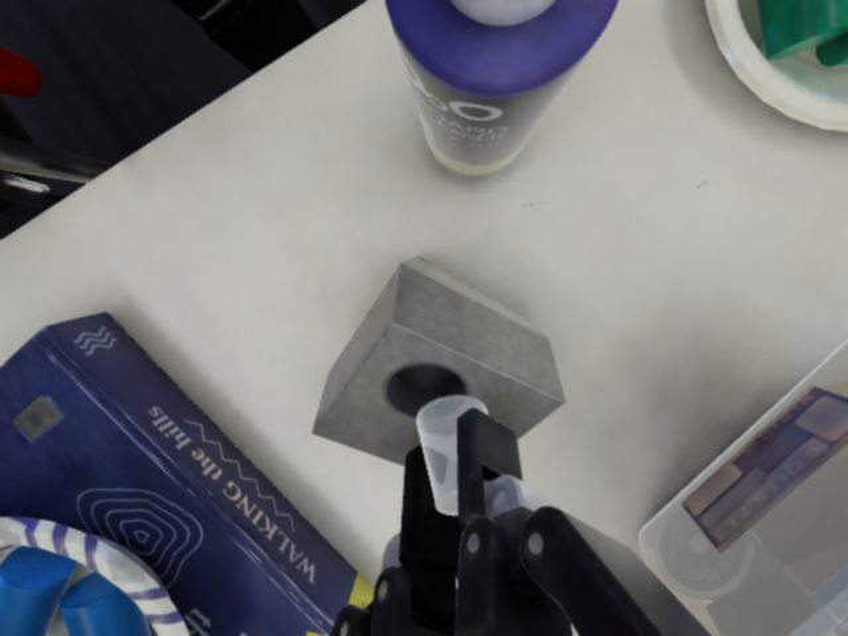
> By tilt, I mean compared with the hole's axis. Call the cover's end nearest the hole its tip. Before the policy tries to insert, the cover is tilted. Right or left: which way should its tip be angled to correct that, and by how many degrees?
Right, 7 degrees

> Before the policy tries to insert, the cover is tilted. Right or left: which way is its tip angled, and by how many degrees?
Left, 7 degrees

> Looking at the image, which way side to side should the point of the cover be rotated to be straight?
Right

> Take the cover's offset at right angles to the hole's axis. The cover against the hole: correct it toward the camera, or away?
toward the camera

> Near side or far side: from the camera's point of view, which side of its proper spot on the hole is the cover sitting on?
Far side

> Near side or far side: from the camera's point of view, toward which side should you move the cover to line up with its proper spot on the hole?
Near side

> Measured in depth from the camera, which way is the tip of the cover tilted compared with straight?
Toward the camera

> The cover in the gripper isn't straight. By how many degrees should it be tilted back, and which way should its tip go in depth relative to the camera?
5°, tip away from the camera

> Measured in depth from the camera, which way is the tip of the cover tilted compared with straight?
Toward the camera

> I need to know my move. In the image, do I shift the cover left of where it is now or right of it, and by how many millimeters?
Left of it, 9 mm
